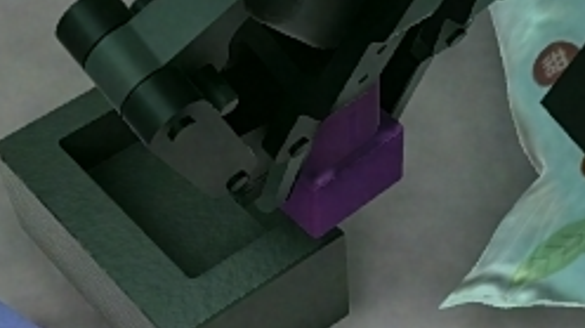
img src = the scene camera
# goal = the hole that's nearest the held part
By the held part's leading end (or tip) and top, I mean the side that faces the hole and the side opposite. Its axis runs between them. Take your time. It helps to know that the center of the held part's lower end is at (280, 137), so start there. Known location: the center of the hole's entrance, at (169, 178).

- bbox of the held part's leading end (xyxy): [163, 46, 405, 240]
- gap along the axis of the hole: 6.3 mm
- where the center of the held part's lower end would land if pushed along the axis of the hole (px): (282, 154)
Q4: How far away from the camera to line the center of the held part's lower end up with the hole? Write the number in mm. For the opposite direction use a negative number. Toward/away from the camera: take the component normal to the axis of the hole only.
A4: -1.9
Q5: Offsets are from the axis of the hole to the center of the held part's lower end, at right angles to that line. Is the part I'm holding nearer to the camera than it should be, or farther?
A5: It's farther than it should be.
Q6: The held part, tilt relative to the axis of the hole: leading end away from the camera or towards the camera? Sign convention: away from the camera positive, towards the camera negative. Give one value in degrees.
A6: 3.4
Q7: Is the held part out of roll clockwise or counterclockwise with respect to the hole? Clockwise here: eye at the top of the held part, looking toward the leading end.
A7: counterclockwise
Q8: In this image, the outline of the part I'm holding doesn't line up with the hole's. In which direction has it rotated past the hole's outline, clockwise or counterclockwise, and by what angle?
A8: Counterclockwise, 1.7°.
